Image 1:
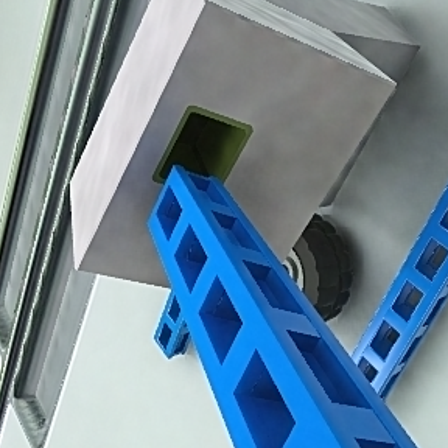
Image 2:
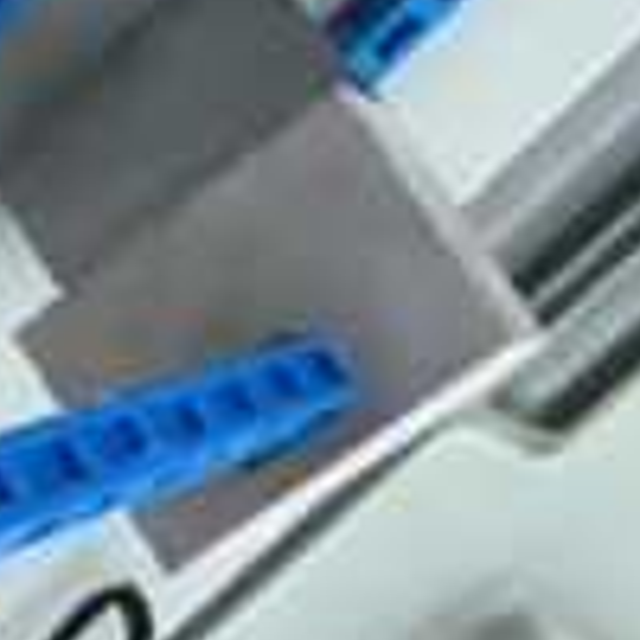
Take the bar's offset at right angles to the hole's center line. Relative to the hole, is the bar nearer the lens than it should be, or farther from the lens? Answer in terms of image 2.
Nearer
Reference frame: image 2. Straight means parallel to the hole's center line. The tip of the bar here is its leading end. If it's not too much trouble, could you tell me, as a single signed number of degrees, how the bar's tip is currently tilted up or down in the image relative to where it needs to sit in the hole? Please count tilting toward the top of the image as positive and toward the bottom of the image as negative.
+6.8°
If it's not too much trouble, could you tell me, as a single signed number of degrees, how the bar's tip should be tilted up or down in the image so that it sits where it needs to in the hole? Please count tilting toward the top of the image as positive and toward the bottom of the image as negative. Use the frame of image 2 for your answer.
-6.8°
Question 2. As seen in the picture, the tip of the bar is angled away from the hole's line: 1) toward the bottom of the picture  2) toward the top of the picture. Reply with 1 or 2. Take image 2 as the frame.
2
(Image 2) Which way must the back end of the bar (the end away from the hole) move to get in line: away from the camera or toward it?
Toward it
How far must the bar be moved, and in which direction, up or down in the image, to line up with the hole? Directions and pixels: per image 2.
2 mm down
